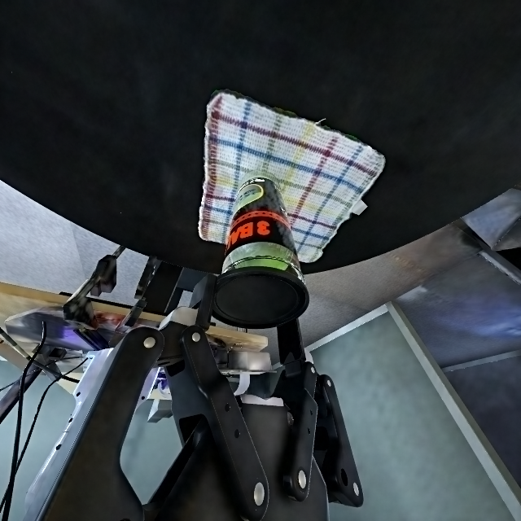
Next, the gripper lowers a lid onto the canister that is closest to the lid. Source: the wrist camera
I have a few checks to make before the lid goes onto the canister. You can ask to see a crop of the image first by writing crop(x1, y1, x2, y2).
crop(180, 170, 390, 380)
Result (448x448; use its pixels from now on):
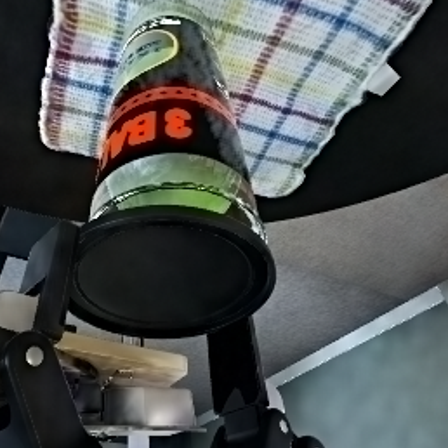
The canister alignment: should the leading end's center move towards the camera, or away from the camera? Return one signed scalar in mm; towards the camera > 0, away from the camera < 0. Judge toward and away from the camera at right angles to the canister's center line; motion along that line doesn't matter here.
-3.5
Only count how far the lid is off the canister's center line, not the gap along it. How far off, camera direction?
3.5 mm too close to the camera.
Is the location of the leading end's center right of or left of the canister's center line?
left
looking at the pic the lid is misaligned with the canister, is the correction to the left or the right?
to the right
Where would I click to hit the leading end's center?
[164, 278]
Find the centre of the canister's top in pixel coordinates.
[174, 253]
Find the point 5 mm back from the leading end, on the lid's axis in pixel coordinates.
[164, 289]
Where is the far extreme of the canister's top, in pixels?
[174, 300]
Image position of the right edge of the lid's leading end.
[272, 276]
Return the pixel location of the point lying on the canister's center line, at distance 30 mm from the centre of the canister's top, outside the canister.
[176, 322]
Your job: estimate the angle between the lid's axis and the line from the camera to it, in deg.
57.1
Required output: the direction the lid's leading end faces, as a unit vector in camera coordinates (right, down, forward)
[-0.02, -0.70, 0.72]
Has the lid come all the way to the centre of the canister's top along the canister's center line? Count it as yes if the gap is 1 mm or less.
no
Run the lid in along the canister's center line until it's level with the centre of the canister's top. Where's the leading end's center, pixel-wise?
[163, 248]
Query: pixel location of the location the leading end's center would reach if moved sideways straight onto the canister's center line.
[175, 282]
